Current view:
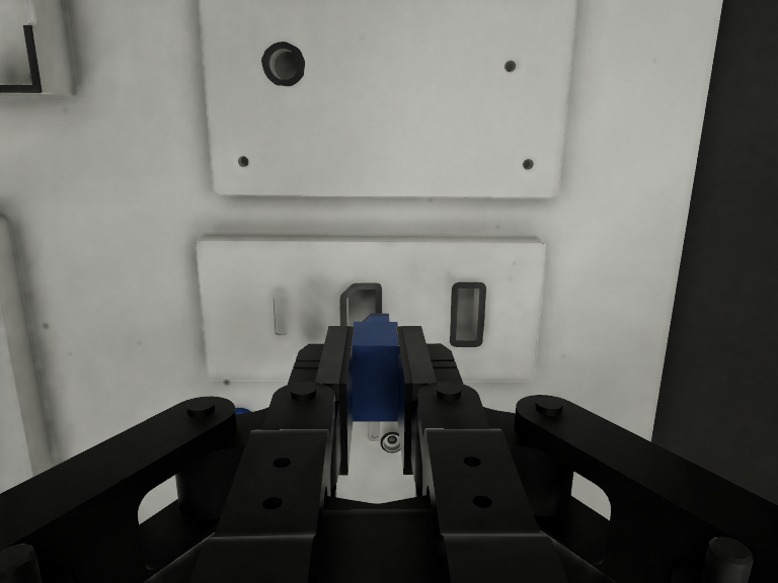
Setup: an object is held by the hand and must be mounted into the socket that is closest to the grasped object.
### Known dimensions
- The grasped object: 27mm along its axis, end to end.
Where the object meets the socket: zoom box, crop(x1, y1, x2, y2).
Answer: crop(310, 220, 500, 410)
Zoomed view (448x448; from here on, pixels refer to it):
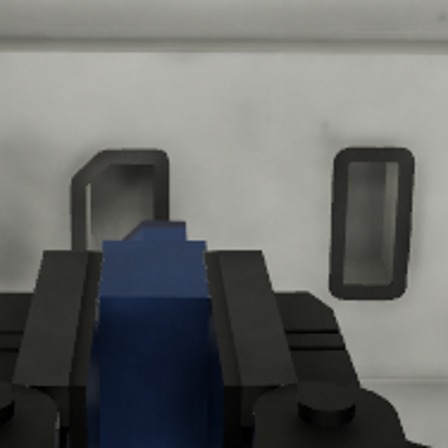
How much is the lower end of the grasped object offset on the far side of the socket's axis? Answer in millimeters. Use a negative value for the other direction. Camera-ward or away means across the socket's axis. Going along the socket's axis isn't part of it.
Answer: -3.1
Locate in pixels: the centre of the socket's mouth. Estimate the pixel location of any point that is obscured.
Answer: (120, 224)
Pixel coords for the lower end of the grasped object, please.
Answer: (153, 286)
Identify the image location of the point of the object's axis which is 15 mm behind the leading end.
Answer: (153, 339)
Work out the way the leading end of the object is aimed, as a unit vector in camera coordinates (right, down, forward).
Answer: [-0.02, -0.32, 0.95]
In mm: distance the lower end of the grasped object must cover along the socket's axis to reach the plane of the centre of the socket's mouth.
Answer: 31.1 mm
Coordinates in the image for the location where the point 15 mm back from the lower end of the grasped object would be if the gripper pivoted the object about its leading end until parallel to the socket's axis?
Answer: (152, 336)
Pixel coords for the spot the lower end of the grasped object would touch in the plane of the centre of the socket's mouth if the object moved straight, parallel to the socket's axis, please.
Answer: (154, 205)
